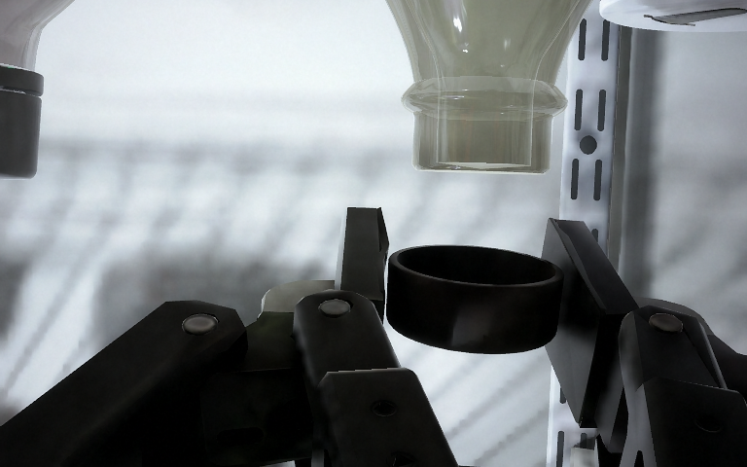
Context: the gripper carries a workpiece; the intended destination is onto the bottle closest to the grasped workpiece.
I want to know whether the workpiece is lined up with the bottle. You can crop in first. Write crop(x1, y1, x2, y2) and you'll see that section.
crop(400, 120, 650, 370)
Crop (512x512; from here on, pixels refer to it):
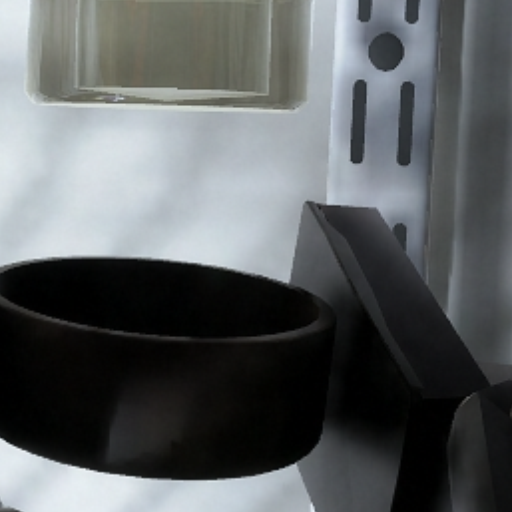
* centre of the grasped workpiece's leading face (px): (155, 294)
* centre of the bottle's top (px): (164, 108)
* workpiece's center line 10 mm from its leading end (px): (145, 407)
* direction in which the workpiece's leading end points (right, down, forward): [0.06, -0.98, -0.20]
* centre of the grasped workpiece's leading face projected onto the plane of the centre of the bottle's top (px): (163, 107)

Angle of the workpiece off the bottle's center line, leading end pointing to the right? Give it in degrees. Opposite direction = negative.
2

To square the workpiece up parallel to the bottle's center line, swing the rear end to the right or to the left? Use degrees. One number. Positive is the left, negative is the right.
-2

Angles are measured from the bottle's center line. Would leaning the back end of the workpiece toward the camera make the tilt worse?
No
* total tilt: 9 degrees
